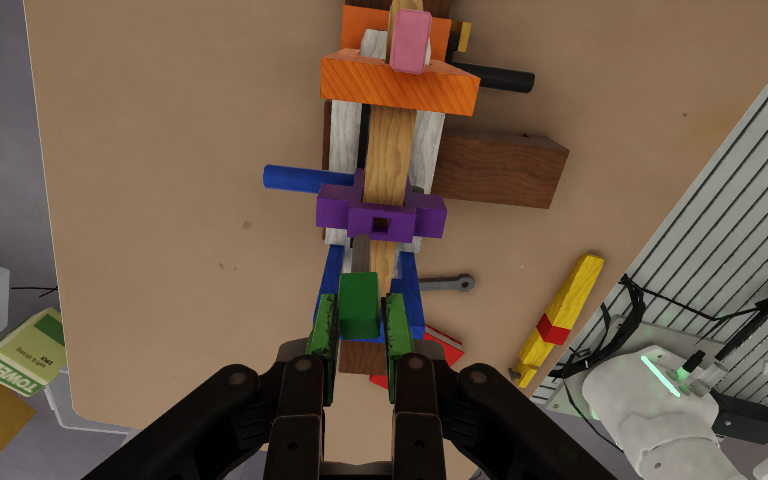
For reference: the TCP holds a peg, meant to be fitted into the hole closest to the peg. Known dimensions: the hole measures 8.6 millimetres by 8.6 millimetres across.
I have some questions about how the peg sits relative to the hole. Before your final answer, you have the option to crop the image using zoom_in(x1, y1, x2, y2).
zoom_in(310, 170, 410, 270)
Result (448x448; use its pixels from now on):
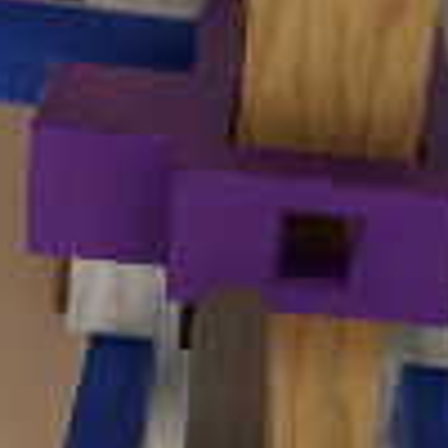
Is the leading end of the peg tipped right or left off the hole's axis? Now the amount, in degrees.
left, 1°
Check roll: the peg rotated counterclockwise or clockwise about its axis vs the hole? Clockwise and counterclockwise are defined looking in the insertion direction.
counterclockwise
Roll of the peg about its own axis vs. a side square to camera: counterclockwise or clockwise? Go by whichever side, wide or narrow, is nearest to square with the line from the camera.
counterclockwise
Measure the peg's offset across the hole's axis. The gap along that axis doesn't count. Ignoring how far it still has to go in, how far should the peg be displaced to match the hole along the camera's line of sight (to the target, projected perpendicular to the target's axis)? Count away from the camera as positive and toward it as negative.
+3 mm
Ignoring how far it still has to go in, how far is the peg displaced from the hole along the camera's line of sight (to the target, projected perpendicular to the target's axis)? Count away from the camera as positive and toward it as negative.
-3 mm
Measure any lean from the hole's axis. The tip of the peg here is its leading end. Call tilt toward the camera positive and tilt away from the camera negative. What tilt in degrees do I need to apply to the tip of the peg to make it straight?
-15°
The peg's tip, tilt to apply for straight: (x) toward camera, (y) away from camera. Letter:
y
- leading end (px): (236, 303)
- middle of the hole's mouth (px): (318, 250)
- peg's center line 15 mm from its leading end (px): (231, 404)
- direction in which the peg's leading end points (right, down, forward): [-0.01, -0.70, 0.72]
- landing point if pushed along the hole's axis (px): (242, 227)
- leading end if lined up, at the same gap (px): (319, 327)
